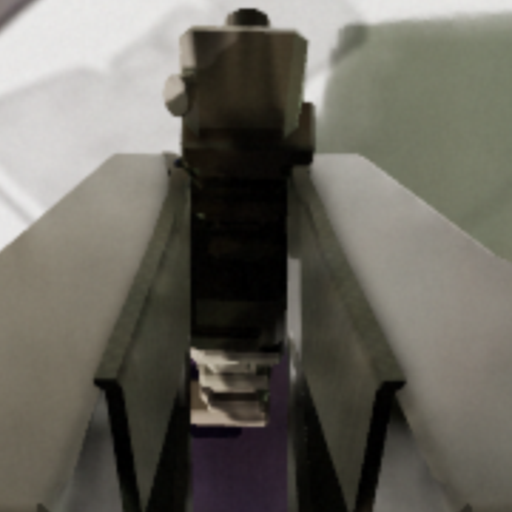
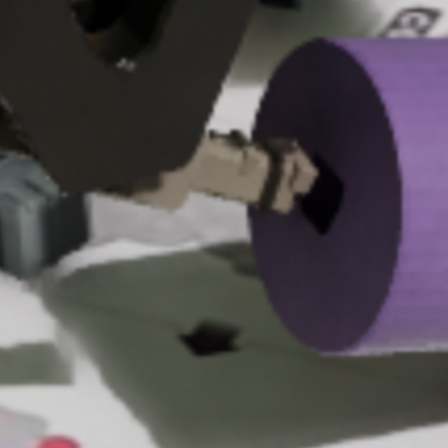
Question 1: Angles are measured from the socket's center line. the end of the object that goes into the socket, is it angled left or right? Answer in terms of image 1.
left
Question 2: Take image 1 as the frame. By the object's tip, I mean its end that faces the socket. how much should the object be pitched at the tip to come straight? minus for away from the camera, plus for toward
+13°
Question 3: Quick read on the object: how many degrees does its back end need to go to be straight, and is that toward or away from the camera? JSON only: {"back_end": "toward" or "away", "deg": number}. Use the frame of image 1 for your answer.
{"back_end": "away", "deg": 13}
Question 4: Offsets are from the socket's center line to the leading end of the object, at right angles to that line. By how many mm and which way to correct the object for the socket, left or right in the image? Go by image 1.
2.4 mm left
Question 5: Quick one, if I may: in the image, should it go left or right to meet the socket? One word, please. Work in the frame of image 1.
left
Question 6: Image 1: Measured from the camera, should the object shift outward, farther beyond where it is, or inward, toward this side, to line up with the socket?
Outward
